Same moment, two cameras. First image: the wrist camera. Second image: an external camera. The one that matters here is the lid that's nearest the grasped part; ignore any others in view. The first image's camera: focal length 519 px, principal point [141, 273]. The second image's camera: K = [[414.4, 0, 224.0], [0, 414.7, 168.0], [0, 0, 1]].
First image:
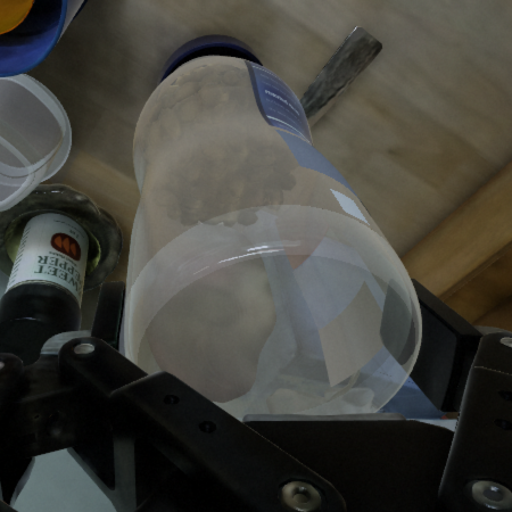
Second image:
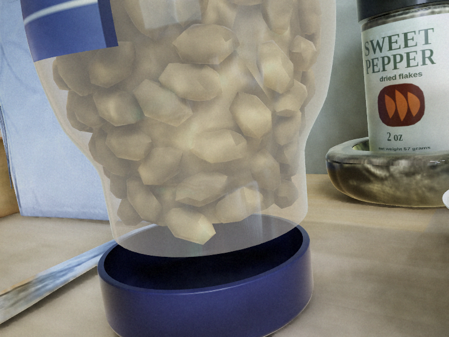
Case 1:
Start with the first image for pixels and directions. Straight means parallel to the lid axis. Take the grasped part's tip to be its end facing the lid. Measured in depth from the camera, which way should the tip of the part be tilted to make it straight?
Toward the camera

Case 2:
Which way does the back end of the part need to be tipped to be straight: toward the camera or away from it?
The back end needs to be tipped away from the camera.

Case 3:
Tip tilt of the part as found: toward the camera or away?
As found, the tip is tilted 3° away from the camera.

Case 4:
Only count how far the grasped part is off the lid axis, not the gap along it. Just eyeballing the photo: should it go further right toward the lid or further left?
It should go further right.
